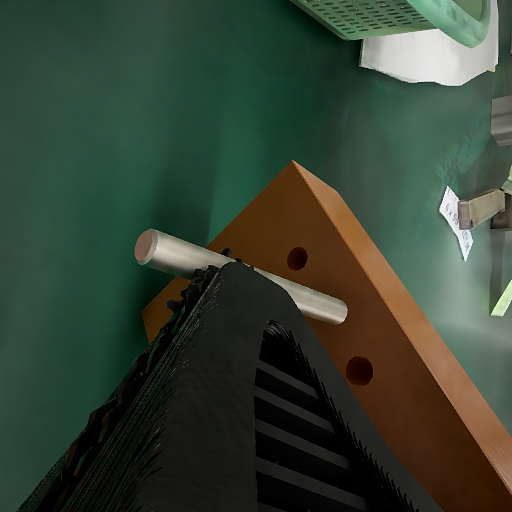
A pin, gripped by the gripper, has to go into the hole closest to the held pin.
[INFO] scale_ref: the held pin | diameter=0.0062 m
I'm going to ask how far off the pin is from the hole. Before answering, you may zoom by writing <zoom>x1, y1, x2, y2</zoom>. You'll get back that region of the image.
<zoom>220, 210, 440, 430</zoom>
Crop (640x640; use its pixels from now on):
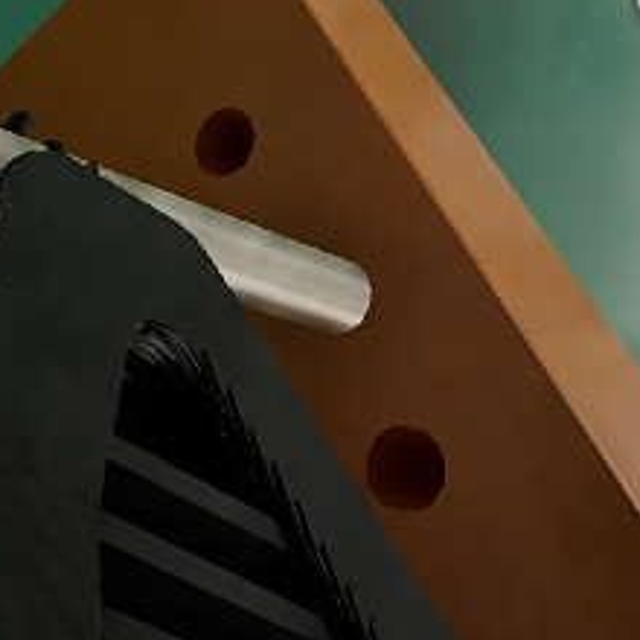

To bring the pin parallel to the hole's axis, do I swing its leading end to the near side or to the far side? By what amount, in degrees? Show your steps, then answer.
Leading end at (343, 298)
10 mm back along its center line: (271, 273)
If it were straight, that would be at (277, 276)
The difference has a component of 7.1 px to the far side
At about 10.7 px/mm, that's 7.1 / 10.7 = 0.7 mm
Its back end leans asin(0.7 / 10) = 4° that way, so its leading end points to the near side
Final answer: far side, 4°

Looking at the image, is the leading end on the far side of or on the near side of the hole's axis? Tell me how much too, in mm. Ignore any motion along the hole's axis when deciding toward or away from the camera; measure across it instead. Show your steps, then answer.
Leading end at (343, 298), hole at (404, 468)
Gap along the axis ≈ 17.0 mm
Pushed straight in, it lands at (436, 329)
Its miss has a component of 4.6 px to the near side
Scale that way ≈ 10.0 px/mm
Offset = 4.6 / 10.0 = 0.5 mm
Final answer: near side, 0.5 mm
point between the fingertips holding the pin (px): (64, 220)
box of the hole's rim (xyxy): [366, 424, 445, 513]
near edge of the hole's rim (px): (444, 479)
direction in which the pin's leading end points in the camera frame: [0.69, 0.28, 0.67]
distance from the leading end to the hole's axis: 13.1 mm
